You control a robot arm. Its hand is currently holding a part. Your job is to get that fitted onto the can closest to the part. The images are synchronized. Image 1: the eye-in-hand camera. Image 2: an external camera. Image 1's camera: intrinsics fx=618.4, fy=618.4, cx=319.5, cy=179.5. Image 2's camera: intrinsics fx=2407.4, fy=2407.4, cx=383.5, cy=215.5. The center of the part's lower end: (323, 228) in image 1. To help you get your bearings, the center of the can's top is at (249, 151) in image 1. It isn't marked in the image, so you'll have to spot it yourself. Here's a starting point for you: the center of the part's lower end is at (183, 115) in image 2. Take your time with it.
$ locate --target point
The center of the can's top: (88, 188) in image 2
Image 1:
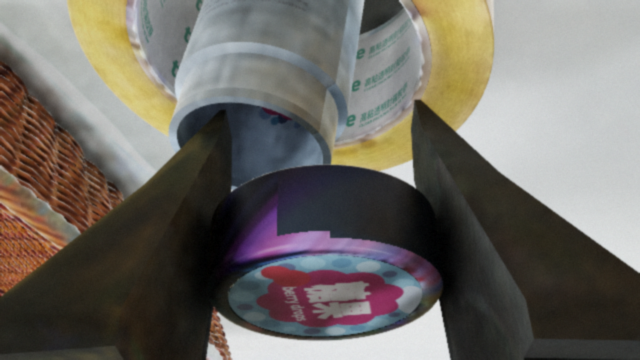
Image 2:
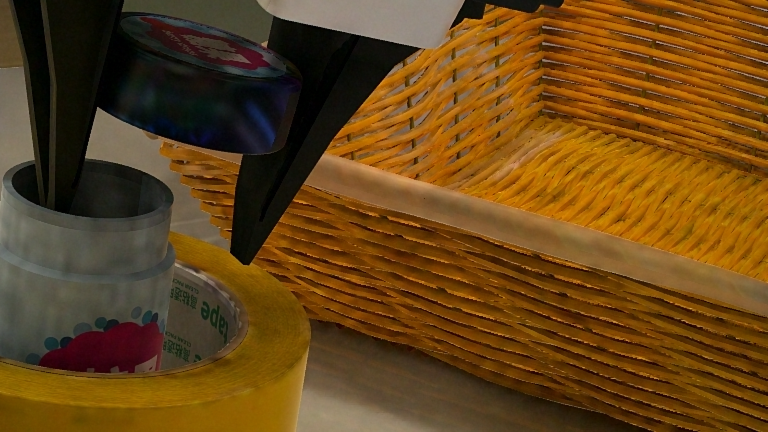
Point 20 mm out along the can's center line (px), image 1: (232, 222)
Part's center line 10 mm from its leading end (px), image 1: (324, 269)
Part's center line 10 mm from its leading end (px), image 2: (195, 75)
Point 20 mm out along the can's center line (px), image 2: (98, 108)
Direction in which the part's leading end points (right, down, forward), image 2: [-0.29, 0.92, 0.27]
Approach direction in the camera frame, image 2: [-0.16, 0.92, 0.36]
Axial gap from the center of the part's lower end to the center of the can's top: 19 mm
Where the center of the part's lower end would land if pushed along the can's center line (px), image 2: (173, 190)
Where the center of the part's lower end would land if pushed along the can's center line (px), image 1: (334, 160)
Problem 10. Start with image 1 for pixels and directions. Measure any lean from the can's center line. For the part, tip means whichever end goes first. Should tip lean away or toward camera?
toward
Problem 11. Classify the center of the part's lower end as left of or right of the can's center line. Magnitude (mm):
Right, 20 mm
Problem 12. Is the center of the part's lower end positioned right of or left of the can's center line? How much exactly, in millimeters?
Right, 20 mm
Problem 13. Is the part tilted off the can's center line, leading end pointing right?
No
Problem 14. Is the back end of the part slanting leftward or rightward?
It slants rightward.
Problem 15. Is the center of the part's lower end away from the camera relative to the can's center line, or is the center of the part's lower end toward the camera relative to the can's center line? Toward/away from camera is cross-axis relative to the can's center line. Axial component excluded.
Toward
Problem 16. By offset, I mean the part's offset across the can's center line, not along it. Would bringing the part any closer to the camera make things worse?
Yes
